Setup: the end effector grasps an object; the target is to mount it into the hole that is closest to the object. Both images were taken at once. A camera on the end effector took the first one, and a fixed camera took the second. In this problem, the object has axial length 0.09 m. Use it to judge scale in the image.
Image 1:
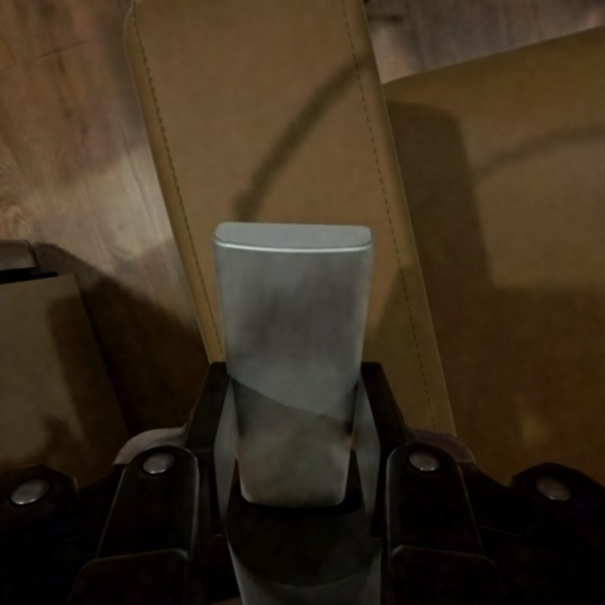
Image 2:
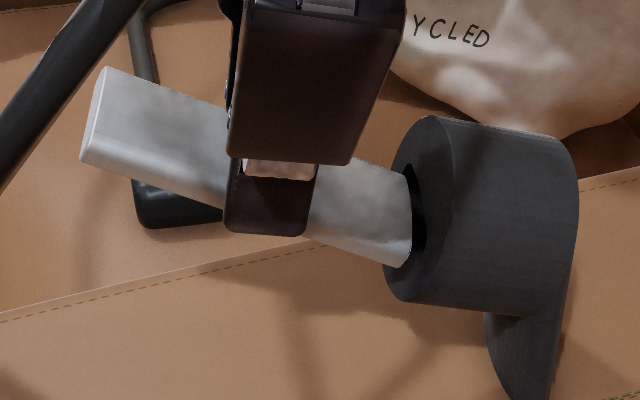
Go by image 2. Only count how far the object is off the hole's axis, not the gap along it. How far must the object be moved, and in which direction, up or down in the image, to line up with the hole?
3.3 mm up

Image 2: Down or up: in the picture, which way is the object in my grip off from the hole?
down

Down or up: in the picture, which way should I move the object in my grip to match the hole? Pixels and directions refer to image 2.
up

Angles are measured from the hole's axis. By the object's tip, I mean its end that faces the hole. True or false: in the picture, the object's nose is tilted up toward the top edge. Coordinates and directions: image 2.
False

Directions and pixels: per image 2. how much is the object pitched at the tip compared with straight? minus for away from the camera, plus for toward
-2°

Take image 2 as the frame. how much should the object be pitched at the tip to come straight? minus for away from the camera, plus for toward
+2°

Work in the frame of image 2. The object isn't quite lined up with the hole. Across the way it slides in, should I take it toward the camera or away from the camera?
away
